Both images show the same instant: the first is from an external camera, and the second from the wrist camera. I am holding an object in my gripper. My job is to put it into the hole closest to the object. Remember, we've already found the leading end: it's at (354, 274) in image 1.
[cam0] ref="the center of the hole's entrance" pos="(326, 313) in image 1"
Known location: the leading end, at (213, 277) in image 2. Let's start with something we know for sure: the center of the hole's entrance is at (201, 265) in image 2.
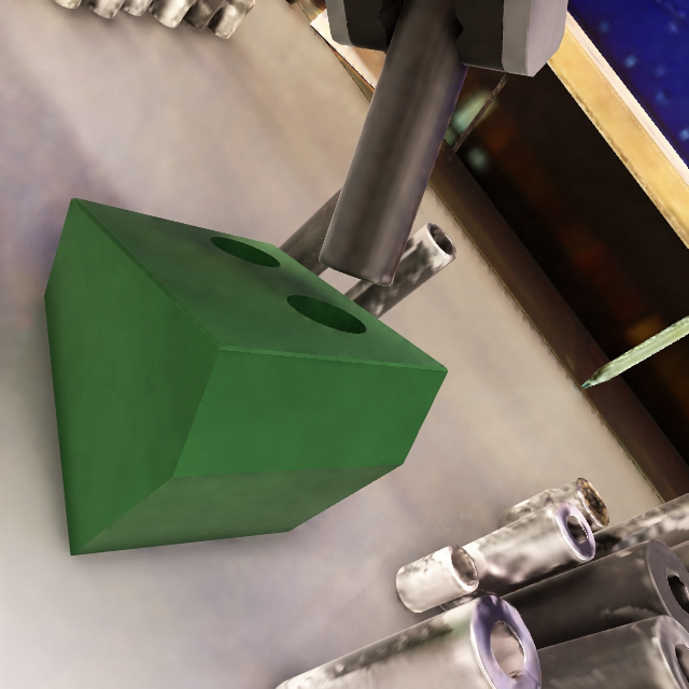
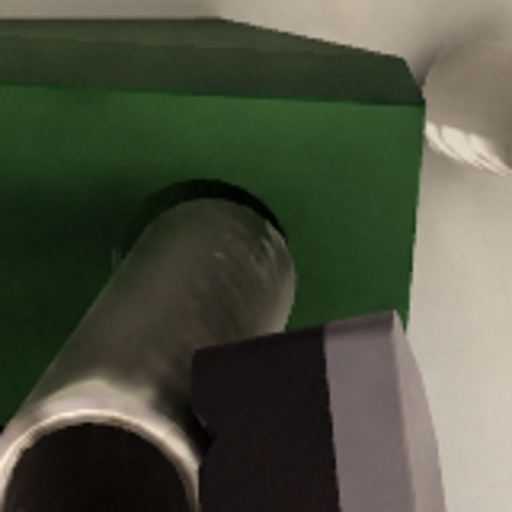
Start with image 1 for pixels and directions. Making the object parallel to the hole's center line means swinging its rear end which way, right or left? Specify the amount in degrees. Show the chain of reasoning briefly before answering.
Leading end at (354, 274)
50 mm back along its center line: (434, 41)
If it were straight, that would be at (451, 41)
The difference has a component of 16.0 px left
At about 5.02 px/mm, that's 16.0 / 5.02 = 3.2 mm
Its rear end leans asin(3.2 / 50) = 4° that way, so its leading end points right
So: right, 4°
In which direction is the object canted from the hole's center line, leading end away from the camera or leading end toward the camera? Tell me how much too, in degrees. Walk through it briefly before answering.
If it were straight, the object would be seen about 79° from end-on
It's seen about 86° from end-on
Its rear end leans 86 - 79 = 7° away from the camera, so its leading end points toward the camera
So: toward, 7°
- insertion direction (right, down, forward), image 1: [-0.38, 0.88, 0.28]
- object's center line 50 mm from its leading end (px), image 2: (128, 449)
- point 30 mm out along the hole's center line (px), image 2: (200, 364)
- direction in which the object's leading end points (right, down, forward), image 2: [0.07, -0.26, 0.96]
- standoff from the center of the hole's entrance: 10.2 mm
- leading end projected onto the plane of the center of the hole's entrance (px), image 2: (213, 248)
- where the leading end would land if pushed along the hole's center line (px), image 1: (336, 317)
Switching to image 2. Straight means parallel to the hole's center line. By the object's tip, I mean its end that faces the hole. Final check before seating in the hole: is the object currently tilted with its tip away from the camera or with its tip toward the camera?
It is tilted with its tip 3° away from the camera.
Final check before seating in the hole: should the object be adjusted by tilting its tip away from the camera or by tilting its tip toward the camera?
It should be adjusted by tilting its tip 3° toward the camera.
